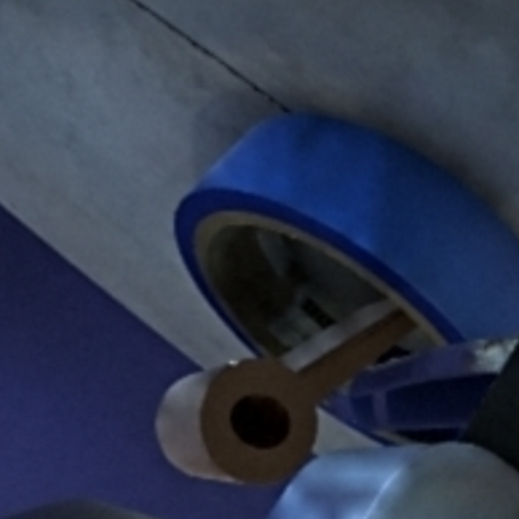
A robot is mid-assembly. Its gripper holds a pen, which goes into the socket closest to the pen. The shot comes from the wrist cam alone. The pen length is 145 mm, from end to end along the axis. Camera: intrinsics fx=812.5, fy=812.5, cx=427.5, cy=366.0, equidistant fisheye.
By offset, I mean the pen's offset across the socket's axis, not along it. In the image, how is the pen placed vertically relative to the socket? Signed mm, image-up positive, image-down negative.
+1.9 mm

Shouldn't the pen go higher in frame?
No

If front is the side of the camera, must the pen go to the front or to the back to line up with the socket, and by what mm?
To the front, 4.7 mm.

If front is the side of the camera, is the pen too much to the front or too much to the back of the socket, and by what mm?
Too much to the back, 4.7 mm.

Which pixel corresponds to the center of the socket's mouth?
(260, 421)

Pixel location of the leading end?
(341, 403)

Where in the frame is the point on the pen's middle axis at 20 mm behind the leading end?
(397, 396)

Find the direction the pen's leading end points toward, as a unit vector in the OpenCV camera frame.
[-0.53, 0.10, 0.84]

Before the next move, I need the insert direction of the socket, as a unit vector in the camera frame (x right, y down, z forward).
[-0.52, 0.08, 0.85]

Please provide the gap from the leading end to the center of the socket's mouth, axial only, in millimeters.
28.9

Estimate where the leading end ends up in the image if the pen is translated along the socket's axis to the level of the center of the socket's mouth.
(281, 410)
